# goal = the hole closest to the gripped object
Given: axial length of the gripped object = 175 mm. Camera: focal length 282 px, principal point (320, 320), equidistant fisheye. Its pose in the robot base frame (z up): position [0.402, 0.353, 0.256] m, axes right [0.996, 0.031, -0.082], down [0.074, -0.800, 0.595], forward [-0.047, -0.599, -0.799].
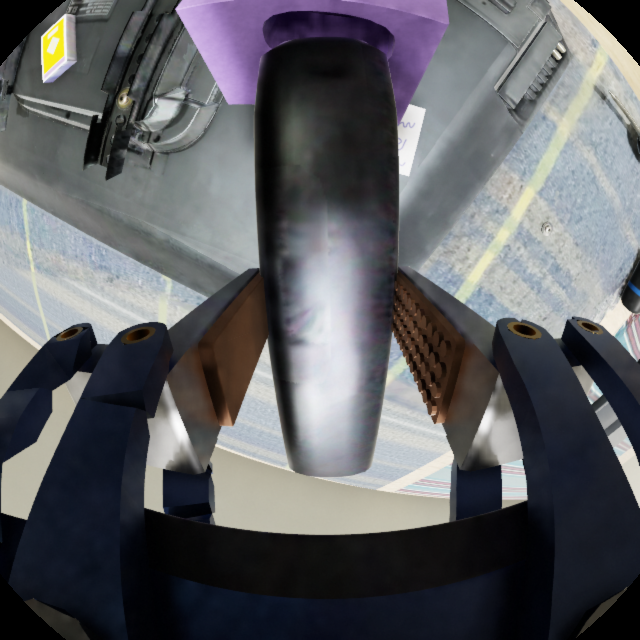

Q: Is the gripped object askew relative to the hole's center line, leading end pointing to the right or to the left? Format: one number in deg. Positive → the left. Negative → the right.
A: +13

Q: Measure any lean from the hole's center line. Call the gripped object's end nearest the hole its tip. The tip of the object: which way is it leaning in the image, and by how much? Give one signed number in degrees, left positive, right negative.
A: 13°

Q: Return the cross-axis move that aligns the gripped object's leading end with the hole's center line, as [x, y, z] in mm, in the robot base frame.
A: [0.3, 0.1, 0.2]

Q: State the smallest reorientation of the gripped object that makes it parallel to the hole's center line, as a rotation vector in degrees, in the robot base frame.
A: [-16, -4, -10]

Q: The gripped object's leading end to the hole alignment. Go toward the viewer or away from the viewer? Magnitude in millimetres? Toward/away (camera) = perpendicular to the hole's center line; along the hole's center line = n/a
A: 0 mm

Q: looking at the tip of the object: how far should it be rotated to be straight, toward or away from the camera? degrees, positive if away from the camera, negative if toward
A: +13°

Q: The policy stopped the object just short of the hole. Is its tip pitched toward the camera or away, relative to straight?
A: Its tip is pitched toward the camera.
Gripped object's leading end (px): (323, 49)
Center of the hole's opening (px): (327, 38)
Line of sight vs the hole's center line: 40°
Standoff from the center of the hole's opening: 7 mm
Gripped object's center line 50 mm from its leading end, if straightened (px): (292, 168)
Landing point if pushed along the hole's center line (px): (326, 38)
